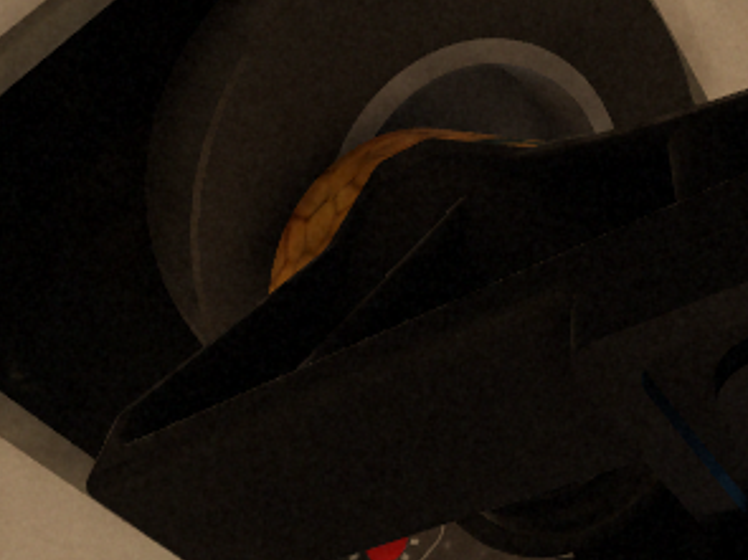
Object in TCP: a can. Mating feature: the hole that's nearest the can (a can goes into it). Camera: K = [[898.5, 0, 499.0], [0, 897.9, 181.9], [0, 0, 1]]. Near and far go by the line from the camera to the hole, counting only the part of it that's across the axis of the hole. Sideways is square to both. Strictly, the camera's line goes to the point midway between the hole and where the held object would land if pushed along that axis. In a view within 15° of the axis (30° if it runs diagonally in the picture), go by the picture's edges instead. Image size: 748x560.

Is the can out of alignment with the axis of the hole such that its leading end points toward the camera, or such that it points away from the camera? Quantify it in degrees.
0°
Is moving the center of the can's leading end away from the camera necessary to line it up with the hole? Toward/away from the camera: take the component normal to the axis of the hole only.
Yes
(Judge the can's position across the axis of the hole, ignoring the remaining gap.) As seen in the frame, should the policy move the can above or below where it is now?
Above
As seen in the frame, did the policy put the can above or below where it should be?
Below
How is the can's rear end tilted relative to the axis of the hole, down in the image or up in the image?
Up
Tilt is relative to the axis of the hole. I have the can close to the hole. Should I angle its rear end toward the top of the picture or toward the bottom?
Bottom
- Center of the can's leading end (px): (418, 283)
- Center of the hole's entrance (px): (487, 213)
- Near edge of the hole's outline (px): (369, 144)
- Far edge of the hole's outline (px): (585, 269)
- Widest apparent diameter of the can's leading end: 315 px
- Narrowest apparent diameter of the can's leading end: 263 px
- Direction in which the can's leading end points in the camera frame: [-0.58, -0.11, 0.81]
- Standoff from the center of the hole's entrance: 4 mm
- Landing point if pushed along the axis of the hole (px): (409, 277)
